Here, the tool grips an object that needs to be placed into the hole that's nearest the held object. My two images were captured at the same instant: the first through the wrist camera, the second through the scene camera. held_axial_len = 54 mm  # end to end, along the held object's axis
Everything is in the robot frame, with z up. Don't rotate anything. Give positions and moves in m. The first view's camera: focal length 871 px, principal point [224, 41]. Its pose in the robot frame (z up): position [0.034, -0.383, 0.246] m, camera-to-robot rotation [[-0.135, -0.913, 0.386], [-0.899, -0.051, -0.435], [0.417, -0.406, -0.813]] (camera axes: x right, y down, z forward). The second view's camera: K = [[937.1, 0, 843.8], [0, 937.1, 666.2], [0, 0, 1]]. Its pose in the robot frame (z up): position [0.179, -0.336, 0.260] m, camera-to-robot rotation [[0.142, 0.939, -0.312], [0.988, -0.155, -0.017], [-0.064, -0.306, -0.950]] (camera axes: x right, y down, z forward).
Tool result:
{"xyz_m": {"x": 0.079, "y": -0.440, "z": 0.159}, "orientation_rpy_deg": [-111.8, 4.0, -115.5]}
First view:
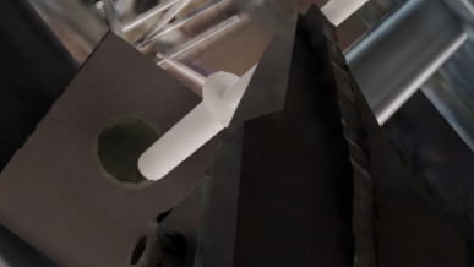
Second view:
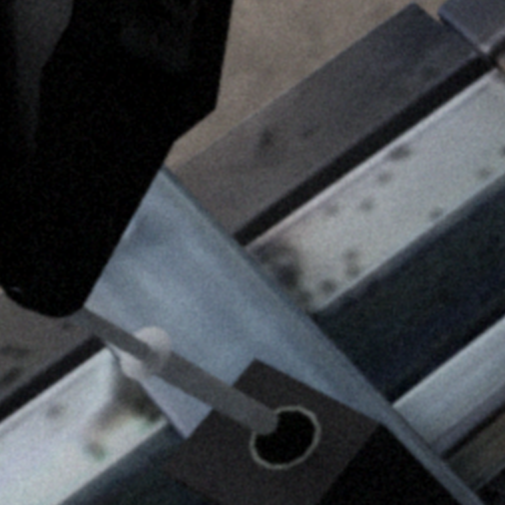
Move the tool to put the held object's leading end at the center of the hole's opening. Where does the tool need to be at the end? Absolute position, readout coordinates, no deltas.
{"x": 0.082, "y": -0.437, "z": 0.158}
